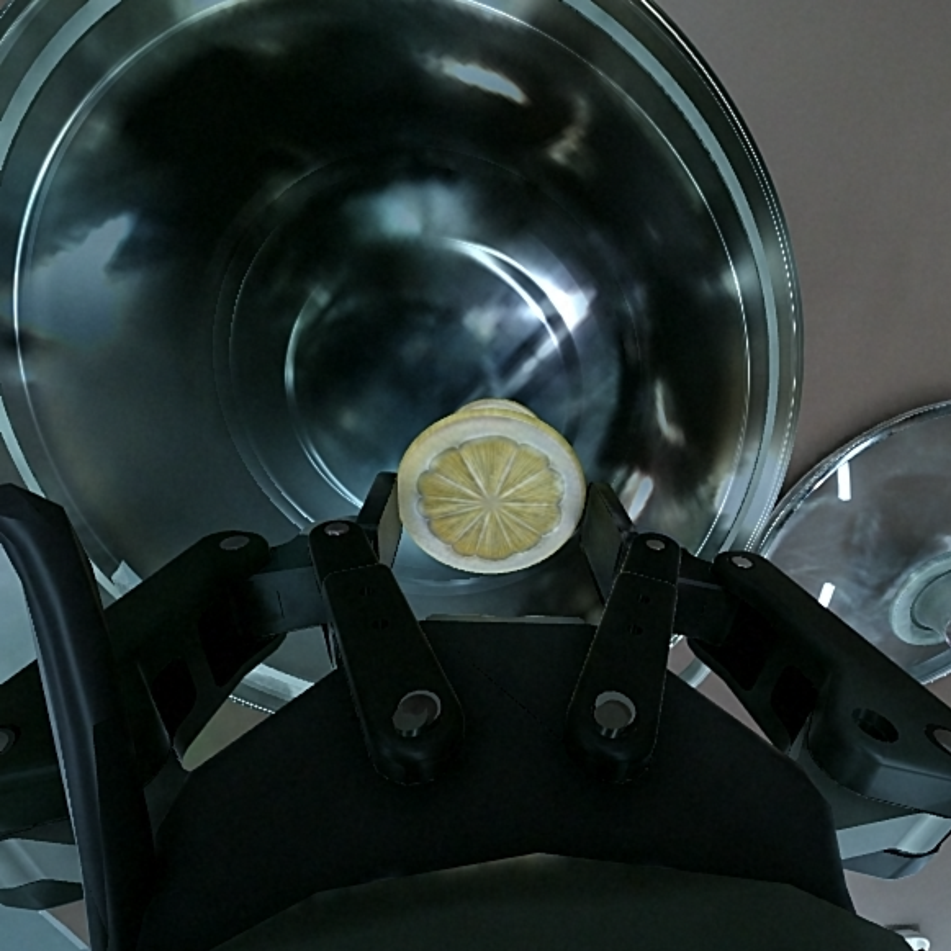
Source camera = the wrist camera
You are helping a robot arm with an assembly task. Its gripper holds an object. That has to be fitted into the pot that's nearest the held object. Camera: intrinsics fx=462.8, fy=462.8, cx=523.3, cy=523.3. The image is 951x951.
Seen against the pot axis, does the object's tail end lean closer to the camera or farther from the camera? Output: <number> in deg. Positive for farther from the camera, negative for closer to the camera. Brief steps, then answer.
If it were straight, the object would be seen about 23° from end-on
It's seen about 32° from end-on
Its tail end leans 32 - 23 = 9° farther from the camera, so its leading end points closer to the camera
Final answer: 9
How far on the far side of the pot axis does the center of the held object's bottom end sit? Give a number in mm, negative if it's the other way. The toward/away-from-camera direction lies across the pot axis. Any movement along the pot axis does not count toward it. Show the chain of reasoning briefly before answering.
Leading end at (491, 495), pot at (415, 455)
Gap along the axis ≈ 10.2 mm
Pushed straight in, it lands at (491, 484)
Its miss has a component of 14.0 px farther from the camera
Scale that way ≈ 2.79 px/mm
Offset = 14.0 / 2.79 = 5.0 mm
Final answer: 5.0
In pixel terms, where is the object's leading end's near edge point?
(513, 408)
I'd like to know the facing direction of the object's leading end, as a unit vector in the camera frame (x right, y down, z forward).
[-0.06, -0.58, 0.81]
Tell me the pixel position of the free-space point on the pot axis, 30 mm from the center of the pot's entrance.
(400, 489)
